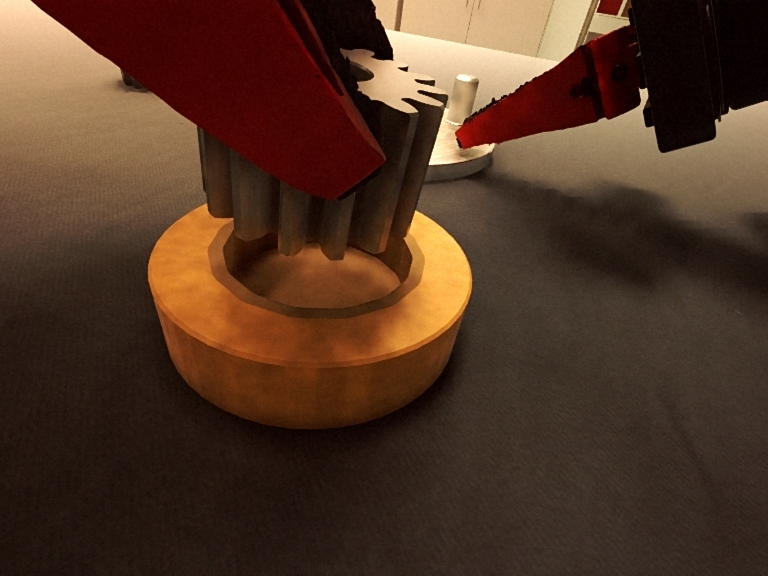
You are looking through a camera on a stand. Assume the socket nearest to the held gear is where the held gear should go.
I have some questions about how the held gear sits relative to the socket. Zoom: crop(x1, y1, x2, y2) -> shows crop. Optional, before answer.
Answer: crop(130, 0, 540, 410)
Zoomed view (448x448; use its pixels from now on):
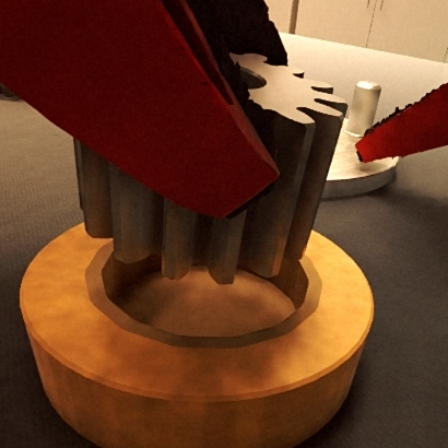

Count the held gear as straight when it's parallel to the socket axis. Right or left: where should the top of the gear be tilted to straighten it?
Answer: left

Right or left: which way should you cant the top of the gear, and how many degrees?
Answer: Left, 4 degrees

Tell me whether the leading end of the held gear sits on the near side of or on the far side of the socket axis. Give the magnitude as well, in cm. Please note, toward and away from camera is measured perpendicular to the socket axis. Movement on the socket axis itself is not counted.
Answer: near side, 0.29 cm

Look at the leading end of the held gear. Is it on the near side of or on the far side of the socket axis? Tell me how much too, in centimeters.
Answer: near side, 0.29 cm

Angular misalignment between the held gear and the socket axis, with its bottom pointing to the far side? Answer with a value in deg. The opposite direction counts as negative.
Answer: 4
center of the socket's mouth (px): (209, 271)
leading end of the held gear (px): (201, 216)
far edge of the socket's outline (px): (210, 225)
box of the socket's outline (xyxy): [102, 225, 307, 336]
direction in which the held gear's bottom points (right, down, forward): [-0.20, 0.74, 0.64]
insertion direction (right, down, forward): [-0.13, 0.79, 0.60]
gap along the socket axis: 1.40 cm
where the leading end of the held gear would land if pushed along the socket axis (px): (200, 278)
